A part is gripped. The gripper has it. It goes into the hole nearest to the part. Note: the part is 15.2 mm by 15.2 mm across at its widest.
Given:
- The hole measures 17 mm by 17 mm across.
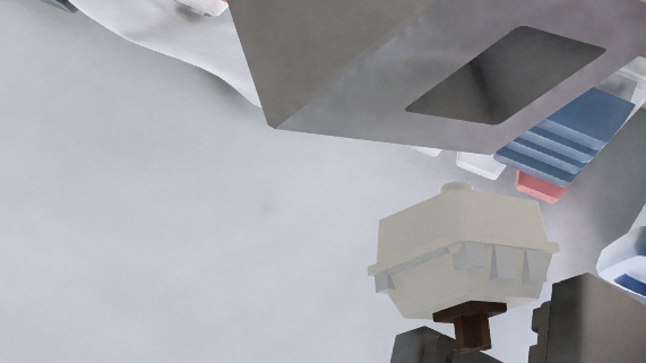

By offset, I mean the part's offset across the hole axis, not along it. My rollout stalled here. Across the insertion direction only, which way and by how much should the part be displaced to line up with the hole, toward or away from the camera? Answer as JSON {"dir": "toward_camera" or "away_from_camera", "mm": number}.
{"dir": "toward_camera", "mm": 7}

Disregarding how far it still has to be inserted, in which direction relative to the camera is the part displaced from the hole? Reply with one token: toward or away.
away

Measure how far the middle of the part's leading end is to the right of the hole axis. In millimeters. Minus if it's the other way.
-10

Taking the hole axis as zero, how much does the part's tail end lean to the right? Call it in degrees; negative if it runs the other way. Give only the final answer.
-14

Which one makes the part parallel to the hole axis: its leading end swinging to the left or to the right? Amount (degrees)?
left, 14°

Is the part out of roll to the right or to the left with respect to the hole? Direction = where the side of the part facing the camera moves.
left

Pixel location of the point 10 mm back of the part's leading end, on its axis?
[465, 273]

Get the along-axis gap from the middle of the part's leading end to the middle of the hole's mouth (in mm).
7 mm

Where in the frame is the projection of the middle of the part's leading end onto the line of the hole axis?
[530, 132]

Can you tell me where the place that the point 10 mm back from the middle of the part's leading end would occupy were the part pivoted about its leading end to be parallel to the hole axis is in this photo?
[487, 267]

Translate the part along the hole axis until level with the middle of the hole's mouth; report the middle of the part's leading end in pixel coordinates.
[435, 133]
